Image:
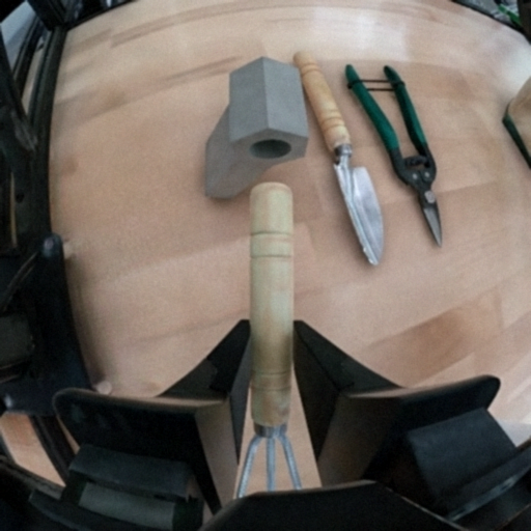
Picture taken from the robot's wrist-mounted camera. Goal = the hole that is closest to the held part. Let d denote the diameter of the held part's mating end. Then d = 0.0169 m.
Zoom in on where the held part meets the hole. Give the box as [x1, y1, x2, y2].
[150, 120, 410, 380]
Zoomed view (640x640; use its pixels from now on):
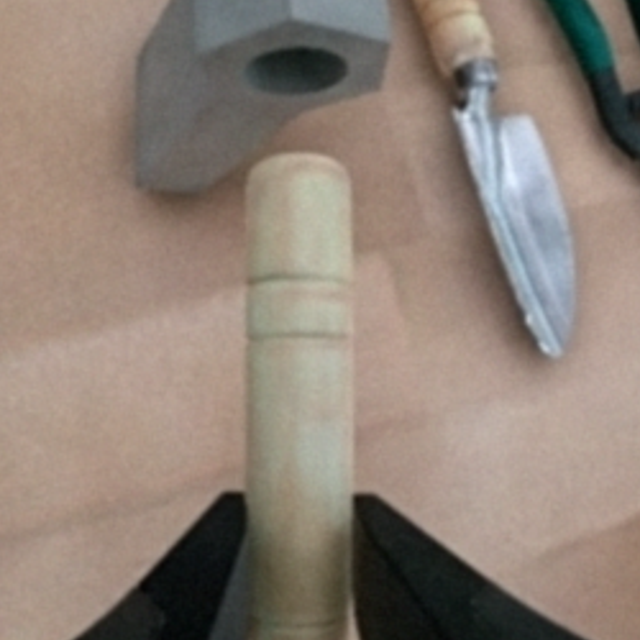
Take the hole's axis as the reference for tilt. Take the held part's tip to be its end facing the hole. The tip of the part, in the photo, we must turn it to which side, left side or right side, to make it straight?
left
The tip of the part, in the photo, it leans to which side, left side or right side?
right
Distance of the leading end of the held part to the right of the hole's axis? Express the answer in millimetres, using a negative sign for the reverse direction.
-1
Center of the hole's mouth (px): (295, 72)
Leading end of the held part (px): (298, 163)
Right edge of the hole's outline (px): (348, 69)
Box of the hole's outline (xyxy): [242, 46, 348, 95]
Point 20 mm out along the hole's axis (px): (303, 180)
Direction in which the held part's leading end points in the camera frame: [0.00, -1.00, 0.05]
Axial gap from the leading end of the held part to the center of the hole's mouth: 17 mm
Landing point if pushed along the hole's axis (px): (292, 72)
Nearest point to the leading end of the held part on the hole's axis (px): (302, 163)
